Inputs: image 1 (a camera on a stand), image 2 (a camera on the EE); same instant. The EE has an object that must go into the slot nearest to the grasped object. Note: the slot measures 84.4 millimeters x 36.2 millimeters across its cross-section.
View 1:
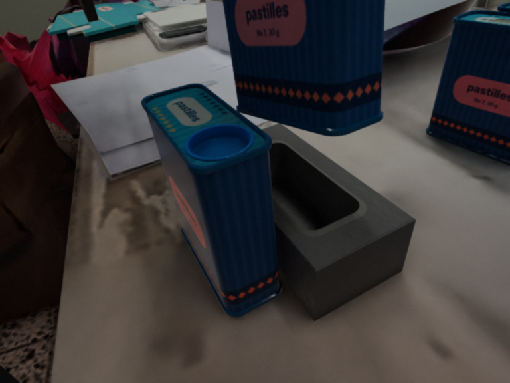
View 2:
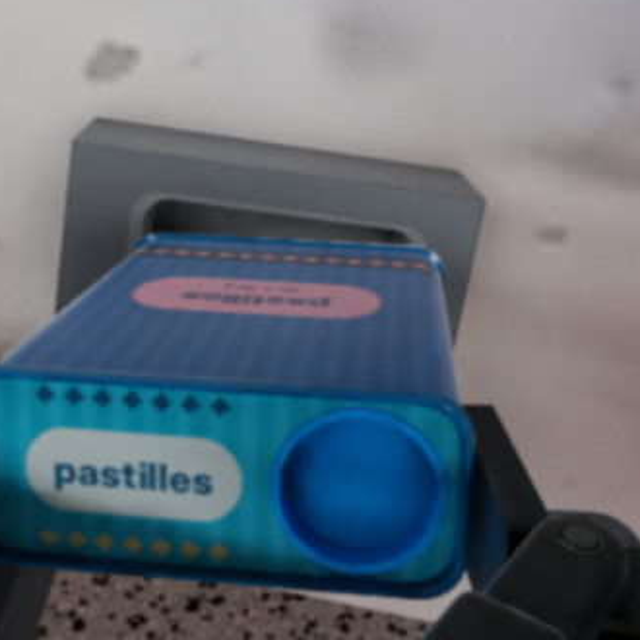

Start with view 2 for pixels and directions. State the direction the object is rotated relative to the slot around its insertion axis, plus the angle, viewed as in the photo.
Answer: counterclockwise, 8°
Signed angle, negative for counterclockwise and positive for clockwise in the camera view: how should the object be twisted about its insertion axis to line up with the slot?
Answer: 8°
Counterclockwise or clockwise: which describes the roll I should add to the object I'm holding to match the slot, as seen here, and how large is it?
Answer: Clockwise, 8°.
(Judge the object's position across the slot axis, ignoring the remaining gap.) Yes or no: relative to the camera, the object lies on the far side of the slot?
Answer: No
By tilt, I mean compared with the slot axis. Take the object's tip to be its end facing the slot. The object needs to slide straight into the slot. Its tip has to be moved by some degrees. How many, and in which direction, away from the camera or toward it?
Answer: 5 degrees, toward the camera.
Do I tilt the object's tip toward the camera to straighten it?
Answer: Yes.
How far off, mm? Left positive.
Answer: -2 mm
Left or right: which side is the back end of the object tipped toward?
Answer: Left
